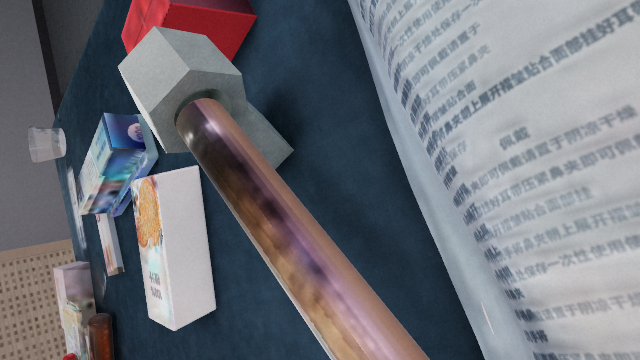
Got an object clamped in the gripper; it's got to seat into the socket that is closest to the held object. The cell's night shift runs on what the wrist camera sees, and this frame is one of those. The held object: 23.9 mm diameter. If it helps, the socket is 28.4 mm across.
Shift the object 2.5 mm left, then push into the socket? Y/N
No. That move goes the wrong way. Move the object 2.5 mm right. Then guide it straight in.
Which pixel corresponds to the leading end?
[200, 118]
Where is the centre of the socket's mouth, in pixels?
[204, 114]
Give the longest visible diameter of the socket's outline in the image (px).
61 px
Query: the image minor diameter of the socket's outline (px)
46 px
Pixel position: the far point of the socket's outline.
[216, 132]
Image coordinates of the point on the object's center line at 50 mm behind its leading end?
[251, 188]
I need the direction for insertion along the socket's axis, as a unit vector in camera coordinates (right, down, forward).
[-0.58, -0.65, 0.48]
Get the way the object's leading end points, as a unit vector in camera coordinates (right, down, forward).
[-0.58, -0.65, 0.50]
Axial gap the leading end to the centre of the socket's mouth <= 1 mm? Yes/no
yes
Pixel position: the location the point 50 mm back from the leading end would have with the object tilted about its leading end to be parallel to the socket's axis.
[252, 188]
